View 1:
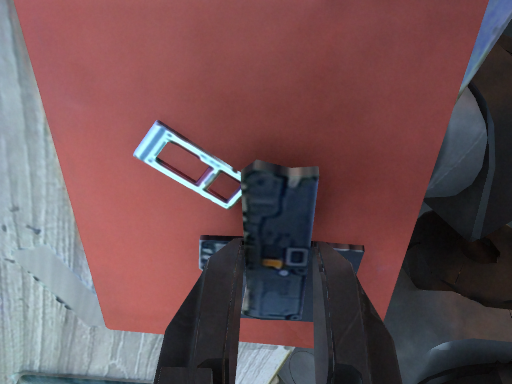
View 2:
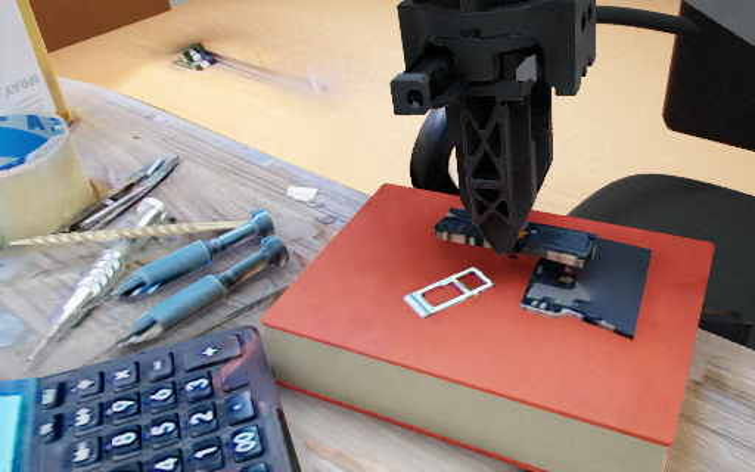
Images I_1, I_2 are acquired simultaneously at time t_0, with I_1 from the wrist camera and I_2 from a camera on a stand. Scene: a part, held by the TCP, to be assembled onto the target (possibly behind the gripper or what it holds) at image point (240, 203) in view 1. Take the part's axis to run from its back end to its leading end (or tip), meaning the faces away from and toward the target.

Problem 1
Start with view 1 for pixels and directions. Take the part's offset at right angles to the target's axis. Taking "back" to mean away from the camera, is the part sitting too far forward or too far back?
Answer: too far back

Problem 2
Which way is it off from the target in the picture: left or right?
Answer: Right
